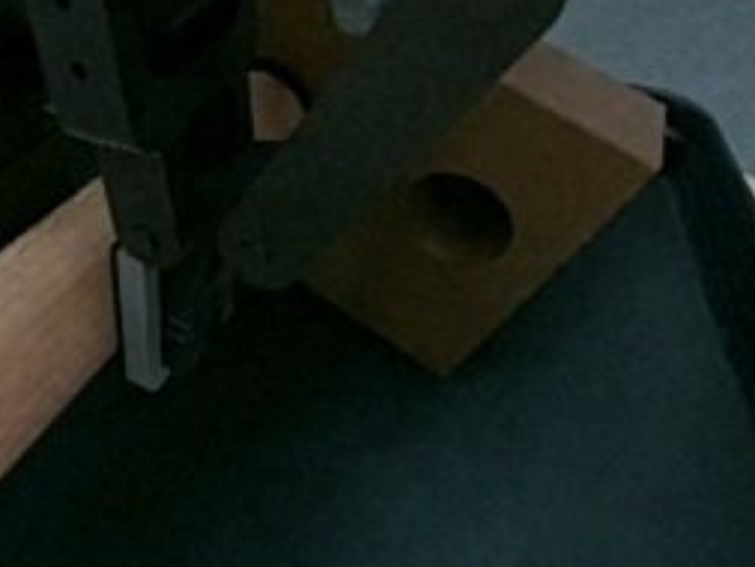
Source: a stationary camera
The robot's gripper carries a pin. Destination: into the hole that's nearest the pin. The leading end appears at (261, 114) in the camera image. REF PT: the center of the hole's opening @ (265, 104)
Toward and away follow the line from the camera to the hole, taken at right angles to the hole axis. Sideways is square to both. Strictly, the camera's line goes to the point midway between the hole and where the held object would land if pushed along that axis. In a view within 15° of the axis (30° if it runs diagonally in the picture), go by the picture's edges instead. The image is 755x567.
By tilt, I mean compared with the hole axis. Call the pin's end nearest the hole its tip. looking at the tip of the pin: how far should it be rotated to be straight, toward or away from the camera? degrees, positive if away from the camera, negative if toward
-5°

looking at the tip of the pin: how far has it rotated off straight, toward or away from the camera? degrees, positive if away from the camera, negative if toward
+5°

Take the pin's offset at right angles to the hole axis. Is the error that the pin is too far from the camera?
Yes
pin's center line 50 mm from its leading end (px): (162, 206)
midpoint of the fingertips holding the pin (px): (98, 293)
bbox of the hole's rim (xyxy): [220, 56, 313, 148]
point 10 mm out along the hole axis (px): (248, 121)
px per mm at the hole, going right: 3.6
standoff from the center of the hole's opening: 1.5 mm
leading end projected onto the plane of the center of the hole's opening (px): (264, 112)
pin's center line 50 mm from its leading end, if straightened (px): (159, 220)
